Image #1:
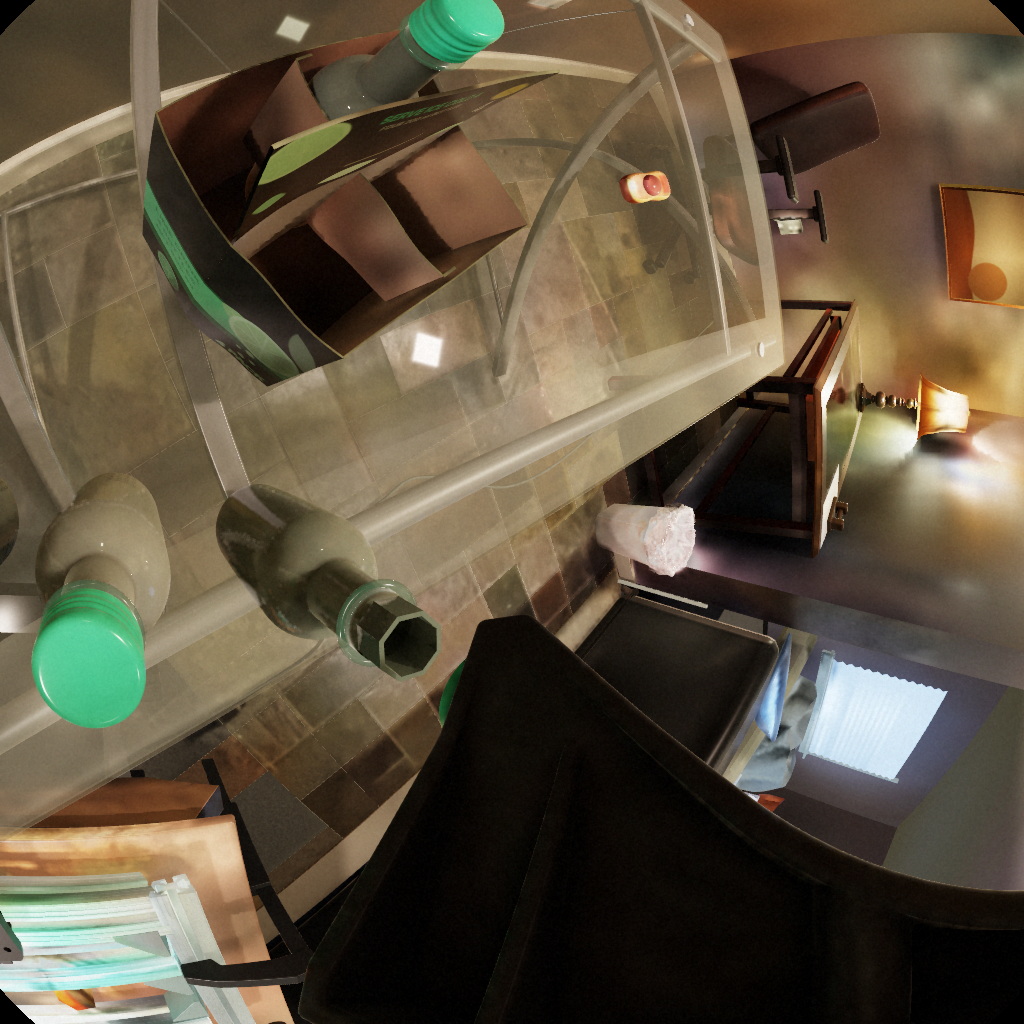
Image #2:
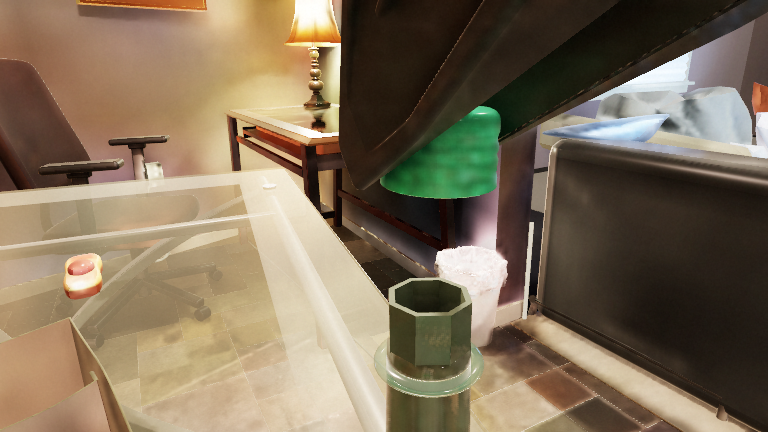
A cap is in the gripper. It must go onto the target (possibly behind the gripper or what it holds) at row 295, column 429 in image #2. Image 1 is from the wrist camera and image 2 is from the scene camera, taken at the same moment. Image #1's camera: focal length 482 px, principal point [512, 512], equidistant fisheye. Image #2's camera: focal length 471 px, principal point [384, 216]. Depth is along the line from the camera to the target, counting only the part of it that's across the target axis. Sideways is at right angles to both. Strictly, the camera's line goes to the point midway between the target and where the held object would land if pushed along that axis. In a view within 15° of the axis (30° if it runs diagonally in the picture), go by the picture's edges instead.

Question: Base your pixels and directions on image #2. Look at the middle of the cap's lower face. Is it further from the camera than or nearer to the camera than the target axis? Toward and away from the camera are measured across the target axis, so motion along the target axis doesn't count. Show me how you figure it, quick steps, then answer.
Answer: Image #2: leading end at [437, 183], target at [429, 295]
Image #1: leading end at [484, 693], target at [411, 646]
Let g be the gap along the axis, d the offset away from image #2's camera, and s the offset to the right in image #2
s ≈ 1.6 mm
In image #2 it looks 24.5 mm out along the axis: 0.89 g + 0.46 d = 24.5
In image #1 it looks -0.4 mm across the axis (down is positive): -0.6 d + 0.8 s = -0.4
Solving: g = 26.1 mm, d = 2.8 mm
Answer: Further
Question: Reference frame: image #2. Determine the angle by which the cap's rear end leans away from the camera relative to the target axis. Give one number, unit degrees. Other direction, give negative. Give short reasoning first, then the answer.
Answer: Leading end at [437, 183]
10 mm back along its center line: [439, 138]
If it were straight, that would be at [438, 138]
The difference has a component of 0.1 px further from the camera
At about 0.71 px/mm, that's 0.1 / 0.71 = 0.1 mm
Its rear end leans asin(0.1 / 10) = 1° that way, so its leading end points nearer to the camera
Answer: 1
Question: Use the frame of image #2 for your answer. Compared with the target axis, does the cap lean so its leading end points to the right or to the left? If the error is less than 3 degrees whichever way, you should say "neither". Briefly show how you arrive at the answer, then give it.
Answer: Leading end at [437, 183]
10 mm back along its center line: [439, 138]
If it were straight, that would be at [438, 138]
The difference has a component of 1.1 px to the right
At about 4.66 px/mm, that's 1.1 / 4.66 = 0.2 mm
Its rear end leans asin(0.2 / 10) = 1° that way, so its leading end points to the left
Answer: neither
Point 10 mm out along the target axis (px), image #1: [433, 662]
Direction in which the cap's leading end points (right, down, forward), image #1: [-0.69, -0.19, 0.70]
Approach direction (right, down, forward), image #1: [-0.69, -0.16, 0.71]
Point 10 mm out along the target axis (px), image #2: [429, 255]
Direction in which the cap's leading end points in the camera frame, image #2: [-0.01, 0.95, 0.30]
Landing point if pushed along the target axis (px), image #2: [435, 290]
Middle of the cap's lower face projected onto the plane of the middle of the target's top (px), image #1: [419, 650]
